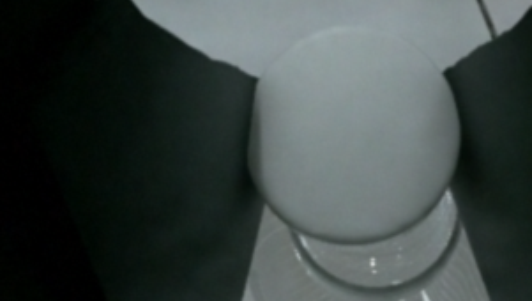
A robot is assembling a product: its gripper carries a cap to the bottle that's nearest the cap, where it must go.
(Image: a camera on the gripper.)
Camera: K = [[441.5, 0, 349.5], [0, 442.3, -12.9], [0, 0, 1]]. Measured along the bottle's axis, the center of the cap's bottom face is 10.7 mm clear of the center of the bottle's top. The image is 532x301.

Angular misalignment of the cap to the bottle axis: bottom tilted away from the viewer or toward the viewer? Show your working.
If it were straight, the cap would be seen about 33° from end-on
It's seen about 15° from end-on
Its upper end leans 33 - 15 = 18° toward the viewer, so its bottom points away from the viewer
Final answer: Away
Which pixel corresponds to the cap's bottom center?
[352, 137]
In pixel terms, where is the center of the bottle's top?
[372, 165]
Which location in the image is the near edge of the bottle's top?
[380, 255]
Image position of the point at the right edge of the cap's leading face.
[450, 130]
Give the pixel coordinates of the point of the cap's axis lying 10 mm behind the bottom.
[351, 122]
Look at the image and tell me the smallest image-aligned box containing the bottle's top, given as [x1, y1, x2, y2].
[290, 99, 455, 255]
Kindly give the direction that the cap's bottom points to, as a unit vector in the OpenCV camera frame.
[0.02, 0.55, 0.83]
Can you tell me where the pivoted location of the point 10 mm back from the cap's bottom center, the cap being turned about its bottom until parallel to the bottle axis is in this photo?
[349, 106]
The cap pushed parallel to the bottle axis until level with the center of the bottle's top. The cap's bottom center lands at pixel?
[355, 166]
